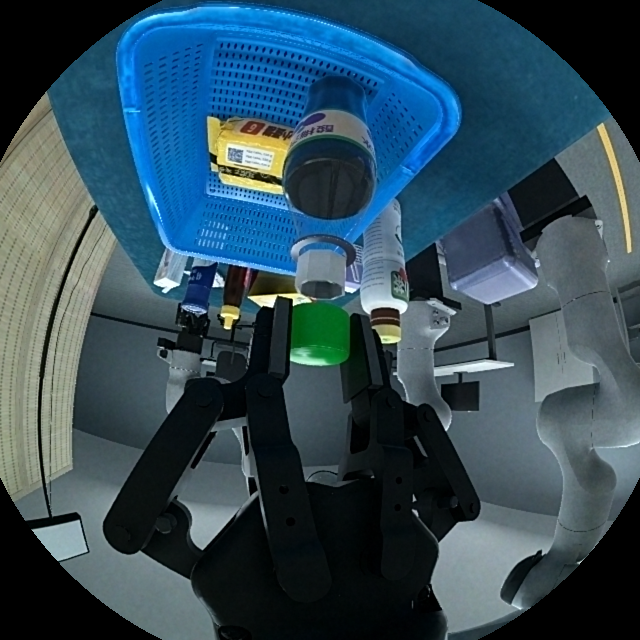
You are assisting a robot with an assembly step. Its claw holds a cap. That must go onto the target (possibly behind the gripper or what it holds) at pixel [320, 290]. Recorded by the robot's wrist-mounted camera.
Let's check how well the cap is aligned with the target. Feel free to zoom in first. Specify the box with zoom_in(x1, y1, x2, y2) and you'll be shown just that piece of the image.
zoom_in(260, 250, 400, 390)
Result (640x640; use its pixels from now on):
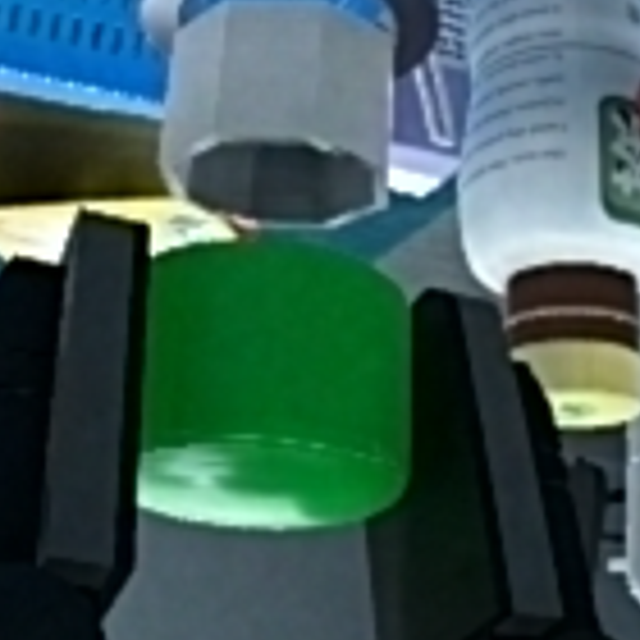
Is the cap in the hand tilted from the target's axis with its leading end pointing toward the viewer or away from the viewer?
away
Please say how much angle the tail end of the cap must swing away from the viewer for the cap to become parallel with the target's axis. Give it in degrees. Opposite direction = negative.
9
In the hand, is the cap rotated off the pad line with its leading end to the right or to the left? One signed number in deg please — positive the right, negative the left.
0
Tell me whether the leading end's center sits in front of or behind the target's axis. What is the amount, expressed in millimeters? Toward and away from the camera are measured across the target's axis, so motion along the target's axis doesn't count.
1.7 mm behind
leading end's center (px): (261,312)
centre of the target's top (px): (275,185)
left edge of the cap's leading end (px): (113,302)
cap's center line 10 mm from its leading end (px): (255,403)
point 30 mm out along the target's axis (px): (253,468)
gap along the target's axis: 13.6 mm
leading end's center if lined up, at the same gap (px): (265,308)
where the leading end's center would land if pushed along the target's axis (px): (270,191)
